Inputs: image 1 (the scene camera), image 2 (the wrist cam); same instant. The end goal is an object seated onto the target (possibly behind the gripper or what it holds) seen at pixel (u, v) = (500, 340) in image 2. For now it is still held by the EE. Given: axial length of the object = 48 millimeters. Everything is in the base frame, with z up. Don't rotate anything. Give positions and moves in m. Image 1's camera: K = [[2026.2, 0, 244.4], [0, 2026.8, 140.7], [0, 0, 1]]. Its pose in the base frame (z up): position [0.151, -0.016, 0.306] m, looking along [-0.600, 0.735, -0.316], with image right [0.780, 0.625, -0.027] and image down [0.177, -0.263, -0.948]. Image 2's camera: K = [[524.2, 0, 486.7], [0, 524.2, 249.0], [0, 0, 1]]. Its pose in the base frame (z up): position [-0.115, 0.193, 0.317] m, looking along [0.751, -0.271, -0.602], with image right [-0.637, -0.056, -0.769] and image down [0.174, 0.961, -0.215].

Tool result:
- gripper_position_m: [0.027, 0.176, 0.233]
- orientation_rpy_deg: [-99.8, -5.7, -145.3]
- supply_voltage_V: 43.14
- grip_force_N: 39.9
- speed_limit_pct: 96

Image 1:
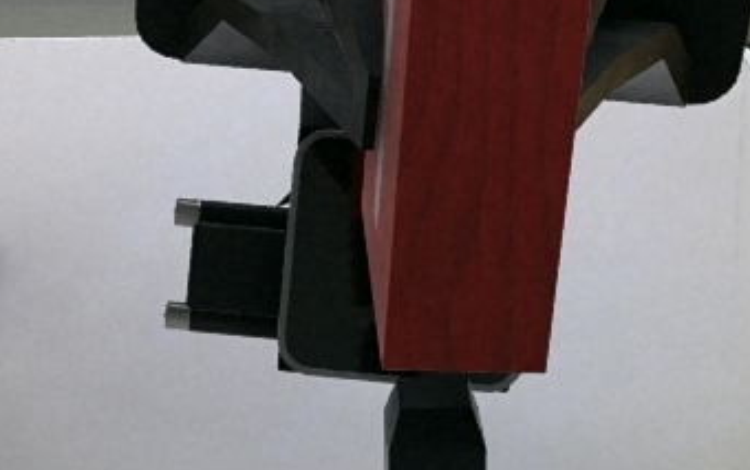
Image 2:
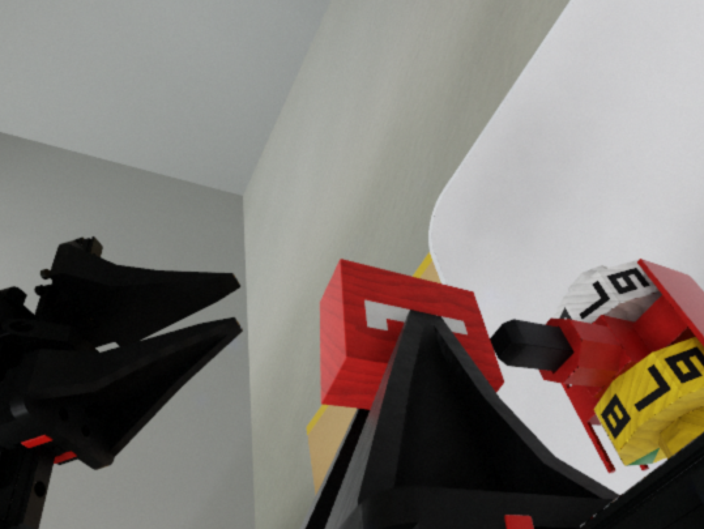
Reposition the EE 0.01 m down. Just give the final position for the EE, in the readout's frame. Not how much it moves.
[0.027, 0.176, 0.223]
